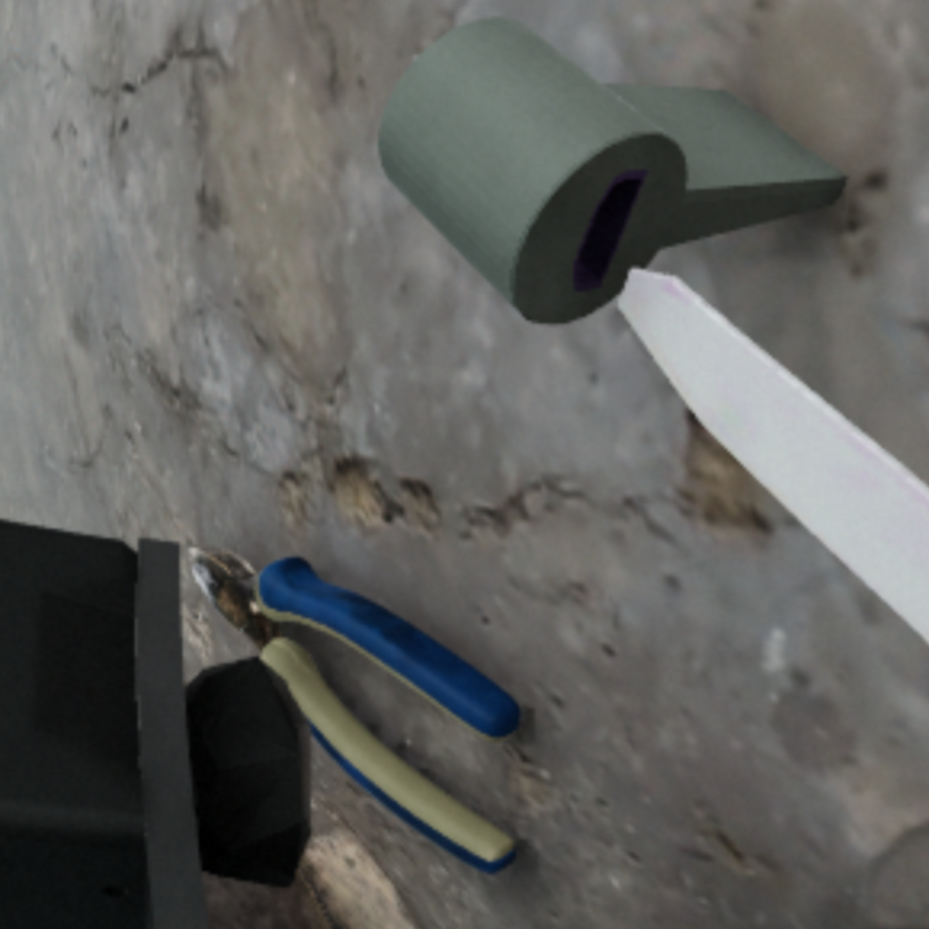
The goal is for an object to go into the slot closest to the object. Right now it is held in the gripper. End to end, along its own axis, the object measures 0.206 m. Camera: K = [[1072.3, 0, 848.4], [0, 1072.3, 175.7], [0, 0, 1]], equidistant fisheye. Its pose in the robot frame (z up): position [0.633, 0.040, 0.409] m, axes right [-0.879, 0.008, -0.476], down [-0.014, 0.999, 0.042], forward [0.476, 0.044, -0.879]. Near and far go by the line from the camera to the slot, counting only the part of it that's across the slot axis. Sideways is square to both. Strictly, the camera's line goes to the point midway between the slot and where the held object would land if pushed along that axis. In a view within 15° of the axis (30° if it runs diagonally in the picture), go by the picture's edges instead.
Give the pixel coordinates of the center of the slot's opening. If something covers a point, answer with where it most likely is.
x=604, y=233
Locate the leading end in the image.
x=626, y=285
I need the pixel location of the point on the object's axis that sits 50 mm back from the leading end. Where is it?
x=862, y=508
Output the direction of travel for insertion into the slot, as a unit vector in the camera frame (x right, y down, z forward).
[-0.75, -0.53, 0.38]
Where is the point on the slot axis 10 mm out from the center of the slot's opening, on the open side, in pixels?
x=648, y=270
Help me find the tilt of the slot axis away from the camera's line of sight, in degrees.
59°
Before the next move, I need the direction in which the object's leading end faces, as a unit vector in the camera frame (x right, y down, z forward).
[-0.70, -0.53, 0.48]
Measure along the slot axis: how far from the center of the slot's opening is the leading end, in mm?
8.7 mm
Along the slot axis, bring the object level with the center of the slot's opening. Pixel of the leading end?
x=588, y=252
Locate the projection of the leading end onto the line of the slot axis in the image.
x=642, y=265
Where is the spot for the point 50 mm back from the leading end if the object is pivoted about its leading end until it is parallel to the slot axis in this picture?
x=881, y=499
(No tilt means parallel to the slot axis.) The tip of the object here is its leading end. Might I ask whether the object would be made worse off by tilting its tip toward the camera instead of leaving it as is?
No
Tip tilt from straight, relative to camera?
6° away from the camera.
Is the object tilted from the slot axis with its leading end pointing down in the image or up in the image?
Up
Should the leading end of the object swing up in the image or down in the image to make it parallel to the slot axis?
Down
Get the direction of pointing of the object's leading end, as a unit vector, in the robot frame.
[0.85, -0.51, -0.11]
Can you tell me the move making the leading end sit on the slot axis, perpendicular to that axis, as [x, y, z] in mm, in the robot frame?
[-1.8, -2.9, -1.8]
